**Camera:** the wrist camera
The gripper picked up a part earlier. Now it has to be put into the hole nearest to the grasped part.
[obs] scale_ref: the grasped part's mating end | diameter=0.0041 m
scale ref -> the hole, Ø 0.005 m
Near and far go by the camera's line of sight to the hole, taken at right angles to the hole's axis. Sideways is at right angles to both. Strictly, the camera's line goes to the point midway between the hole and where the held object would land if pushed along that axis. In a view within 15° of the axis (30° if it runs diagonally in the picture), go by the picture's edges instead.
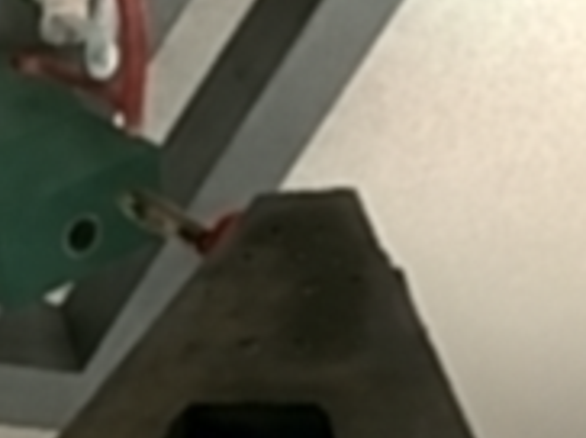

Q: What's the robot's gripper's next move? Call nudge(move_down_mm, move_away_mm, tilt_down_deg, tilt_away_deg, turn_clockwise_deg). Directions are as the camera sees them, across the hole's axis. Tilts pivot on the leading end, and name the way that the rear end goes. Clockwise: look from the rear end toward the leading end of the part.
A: nudge(6.9, -0.3, -1, -3, 0)
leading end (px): (122, 195)
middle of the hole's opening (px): (82, 235)
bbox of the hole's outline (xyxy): [66, 217, 98, 253]
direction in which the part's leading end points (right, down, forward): [-0.70, -0.41, 0.58]
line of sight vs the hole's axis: 44 deg
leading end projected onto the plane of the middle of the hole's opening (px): (111, 189)
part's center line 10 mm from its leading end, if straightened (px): (174, 224)
